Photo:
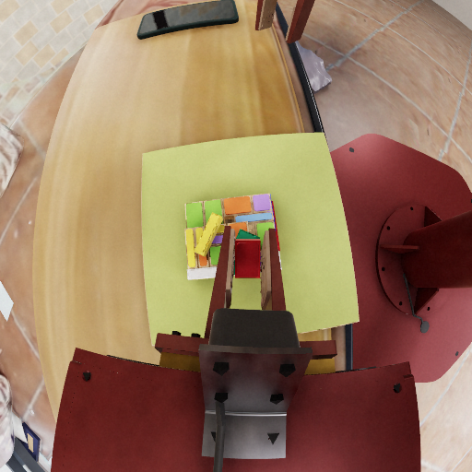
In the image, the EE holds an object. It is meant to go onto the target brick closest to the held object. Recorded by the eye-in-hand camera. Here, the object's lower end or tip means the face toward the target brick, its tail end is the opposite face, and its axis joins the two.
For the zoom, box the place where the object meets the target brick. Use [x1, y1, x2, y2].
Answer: [200, 210, 300, 310]
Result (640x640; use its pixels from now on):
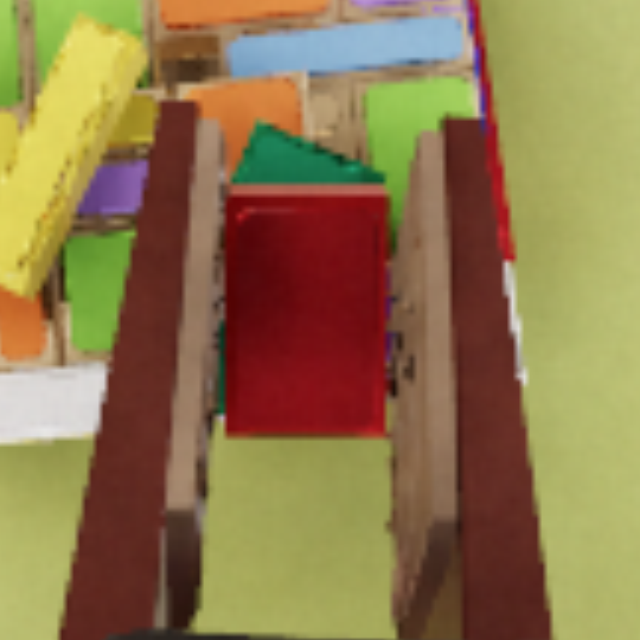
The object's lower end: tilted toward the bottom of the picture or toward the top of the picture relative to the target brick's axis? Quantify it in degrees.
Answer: Up, 15 deg
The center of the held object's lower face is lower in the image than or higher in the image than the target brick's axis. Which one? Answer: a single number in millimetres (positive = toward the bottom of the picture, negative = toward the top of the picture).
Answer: 4
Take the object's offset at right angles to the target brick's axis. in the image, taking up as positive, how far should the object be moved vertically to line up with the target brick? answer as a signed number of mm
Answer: +4 mm
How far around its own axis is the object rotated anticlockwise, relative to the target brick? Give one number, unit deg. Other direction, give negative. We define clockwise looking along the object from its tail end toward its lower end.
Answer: 24
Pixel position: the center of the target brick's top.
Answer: (264, 274)
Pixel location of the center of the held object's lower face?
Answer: (305, 301)
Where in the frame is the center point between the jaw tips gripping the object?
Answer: (312, 201)
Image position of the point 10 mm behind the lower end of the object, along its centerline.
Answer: (306, 319)
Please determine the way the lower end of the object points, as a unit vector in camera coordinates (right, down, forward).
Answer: [0.03, -0.09, 1.00]
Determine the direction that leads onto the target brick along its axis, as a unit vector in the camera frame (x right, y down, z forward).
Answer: [0.04, 0.18, 0.98]
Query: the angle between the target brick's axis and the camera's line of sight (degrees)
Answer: 6 deg
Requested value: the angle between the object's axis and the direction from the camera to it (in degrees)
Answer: 10 deg
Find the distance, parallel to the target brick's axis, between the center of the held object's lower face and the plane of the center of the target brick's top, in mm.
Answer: Hard to tell when looking along the axis: about 5 to 23 mm. A look from the side would help.
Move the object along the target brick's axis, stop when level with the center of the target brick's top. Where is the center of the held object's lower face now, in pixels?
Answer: (304, 309)
